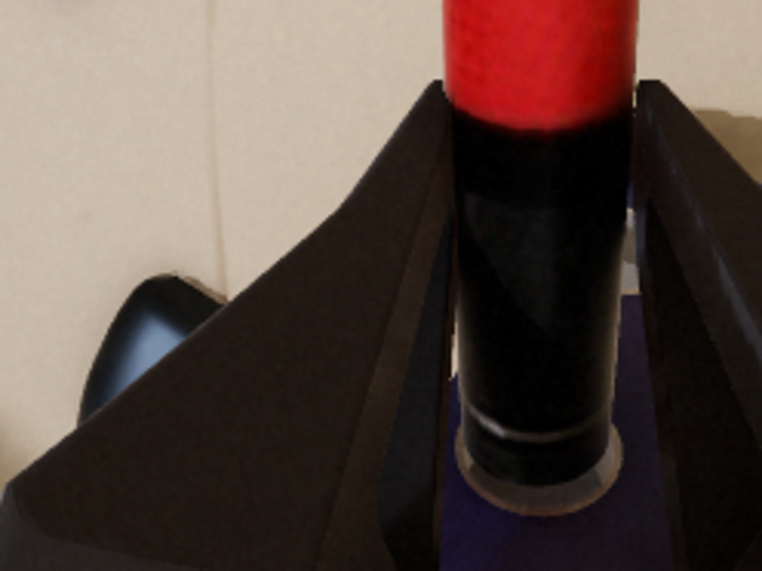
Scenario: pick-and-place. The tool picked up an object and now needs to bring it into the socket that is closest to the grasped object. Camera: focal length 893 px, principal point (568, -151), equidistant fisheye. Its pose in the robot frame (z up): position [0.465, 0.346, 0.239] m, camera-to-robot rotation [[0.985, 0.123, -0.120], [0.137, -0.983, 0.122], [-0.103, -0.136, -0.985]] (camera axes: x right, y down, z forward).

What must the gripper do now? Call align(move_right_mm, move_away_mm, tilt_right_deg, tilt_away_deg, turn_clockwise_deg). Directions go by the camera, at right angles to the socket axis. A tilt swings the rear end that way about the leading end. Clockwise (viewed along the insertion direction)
align(0.6, 0.0, 4, -5, 0)
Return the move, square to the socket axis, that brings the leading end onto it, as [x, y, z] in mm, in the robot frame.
[0.6, 0.0, -0.1]
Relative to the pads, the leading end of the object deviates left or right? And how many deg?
0 degrees
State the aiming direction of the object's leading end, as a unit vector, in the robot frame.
[0.07, -0.94, -0.35]
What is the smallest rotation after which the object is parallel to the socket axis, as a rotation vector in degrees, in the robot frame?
[4, 2, -4]
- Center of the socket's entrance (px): (538, 448)
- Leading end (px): (536, 438)
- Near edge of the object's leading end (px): (529, 492)
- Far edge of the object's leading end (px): (542, 389)
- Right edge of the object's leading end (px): (607, 442)
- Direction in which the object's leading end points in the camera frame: [-0.02, 0.98, 0.22]
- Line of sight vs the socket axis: 34 degrees
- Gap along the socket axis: 3 mm
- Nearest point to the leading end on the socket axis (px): (539, 438)
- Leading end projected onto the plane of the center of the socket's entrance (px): (534, 448)
